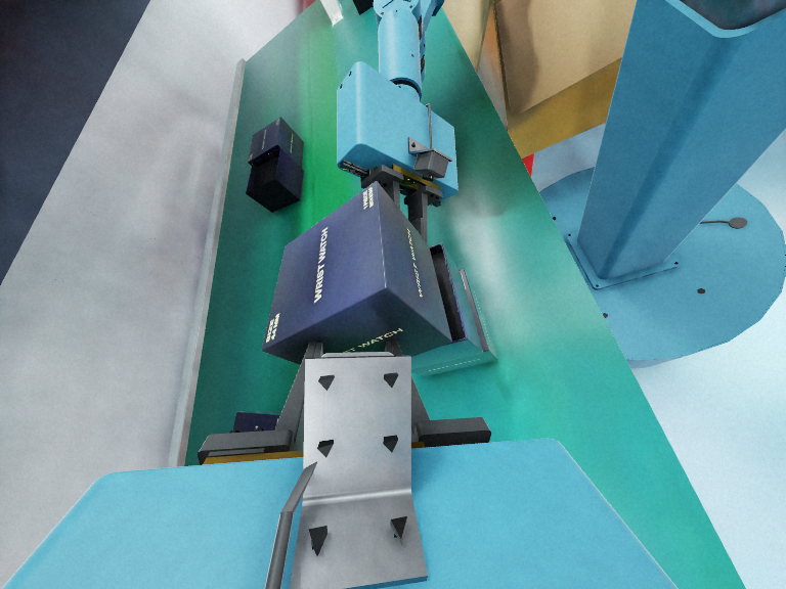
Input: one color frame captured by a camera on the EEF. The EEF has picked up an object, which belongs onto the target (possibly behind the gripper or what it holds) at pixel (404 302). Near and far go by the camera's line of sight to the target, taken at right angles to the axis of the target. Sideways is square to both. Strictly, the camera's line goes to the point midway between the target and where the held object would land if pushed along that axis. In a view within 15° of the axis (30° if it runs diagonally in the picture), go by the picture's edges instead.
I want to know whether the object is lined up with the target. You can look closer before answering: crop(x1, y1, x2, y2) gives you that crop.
crop(250, 150, 510, 410)
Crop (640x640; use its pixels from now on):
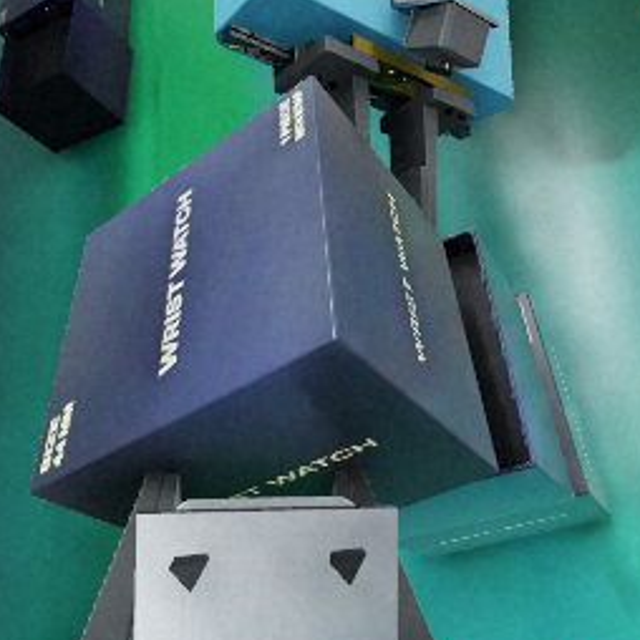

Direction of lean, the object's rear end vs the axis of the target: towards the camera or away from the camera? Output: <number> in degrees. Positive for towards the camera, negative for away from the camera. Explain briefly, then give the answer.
If it were straight, the object would be seen about 32° from end-on
It's seen about 46° from end-on
Its rear end leans 46 - 32 = 14° away from the camera, so its leading end points towards the camera
=> -14

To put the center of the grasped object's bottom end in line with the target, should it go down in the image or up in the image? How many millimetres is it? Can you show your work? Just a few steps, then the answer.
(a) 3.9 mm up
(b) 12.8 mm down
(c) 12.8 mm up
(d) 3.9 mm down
Leading end at (341, 394), target at (381, 375)
Gap along the axis ≈ 15.3 mm
Pushed straight on, it lands at (361, 406)
Its miss has a component of 36.6 px down in the image
Scale that way ≈ 2.87 px/mm
Offset = 36.6 / 2.87 = 12.8 mm
=> c

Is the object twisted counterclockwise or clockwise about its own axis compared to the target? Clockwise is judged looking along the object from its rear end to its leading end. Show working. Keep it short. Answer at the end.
Across its leading end, its midline runs from (236, 443) to (466, 336)
Matched to the target, that would run from (237, 435) to (468, 344)
So it's rolled about 4° counterclockwise
=> counterclockwise

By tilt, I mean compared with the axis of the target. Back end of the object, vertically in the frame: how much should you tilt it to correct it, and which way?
3°, down

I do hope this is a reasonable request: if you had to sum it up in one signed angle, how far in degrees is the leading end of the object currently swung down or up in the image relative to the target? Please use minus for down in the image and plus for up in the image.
-3°

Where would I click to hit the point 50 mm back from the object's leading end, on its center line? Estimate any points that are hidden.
(238, 317)

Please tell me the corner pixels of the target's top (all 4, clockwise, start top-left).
(264, 306), (474, 224), (538, 467), (285, 529)

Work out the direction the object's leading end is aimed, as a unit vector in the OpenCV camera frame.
[0.56, 0.46, 0.68]

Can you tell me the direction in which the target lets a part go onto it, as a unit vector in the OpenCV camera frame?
[0.44, 0.32, 0.84]

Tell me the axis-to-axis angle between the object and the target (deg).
14°
